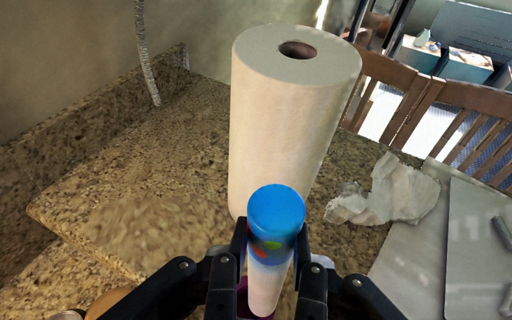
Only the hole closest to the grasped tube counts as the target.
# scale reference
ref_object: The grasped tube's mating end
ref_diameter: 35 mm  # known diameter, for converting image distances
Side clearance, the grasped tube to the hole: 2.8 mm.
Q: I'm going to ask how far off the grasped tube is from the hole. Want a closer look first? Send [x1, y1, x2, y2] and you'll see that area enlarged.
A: [210, 220, 310, 320]
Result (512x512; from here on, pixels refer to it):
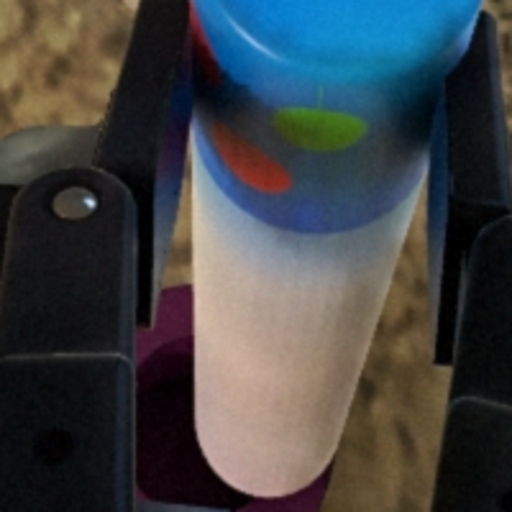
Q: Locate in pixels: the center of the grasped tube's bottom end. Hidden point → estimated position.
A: (268, 415)
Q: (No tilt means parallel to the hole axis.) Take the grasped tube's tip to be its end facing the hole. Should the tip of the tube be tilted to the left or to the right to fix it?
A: The tip should be tilted to the left.
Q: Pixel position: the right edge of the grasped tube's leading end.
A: (341, 415)
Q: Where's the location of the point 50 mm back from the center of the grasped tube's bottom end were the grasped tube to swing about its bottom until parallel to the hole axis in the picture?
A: (296, 348)
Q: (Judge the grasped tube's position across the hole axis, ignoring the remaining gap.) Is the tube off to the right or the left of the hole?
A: It's off to the right.
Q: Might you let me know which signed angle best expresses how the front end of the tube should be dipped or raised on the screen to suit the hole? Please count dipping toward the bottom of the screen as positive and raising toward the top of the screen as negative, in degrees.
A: +1.7°
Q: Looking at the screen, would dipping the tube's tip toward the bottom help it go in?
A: Yes
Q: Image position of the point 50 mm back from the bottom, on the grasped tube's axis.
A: (273, 356)
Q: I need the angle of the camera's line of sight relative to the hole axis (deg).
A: 14.6 degrees
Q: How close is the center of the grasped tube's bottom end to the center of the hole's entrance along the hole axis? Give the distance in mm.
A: Hard to tell when looking along the axis: probably 3 to 41 mm. A look from the side would help.
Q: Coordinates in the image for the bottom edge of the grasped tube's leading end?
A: (269, 498)
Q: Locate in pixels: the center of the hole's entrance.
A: (202, 422)
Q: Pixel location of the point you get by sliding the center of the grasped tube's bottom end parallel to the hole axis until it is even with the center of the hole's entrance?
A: (264, 424)
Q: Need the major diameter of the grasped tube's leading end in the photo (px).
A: 161 px
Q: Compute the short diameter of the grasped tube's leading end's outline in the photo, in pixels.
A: 145 px
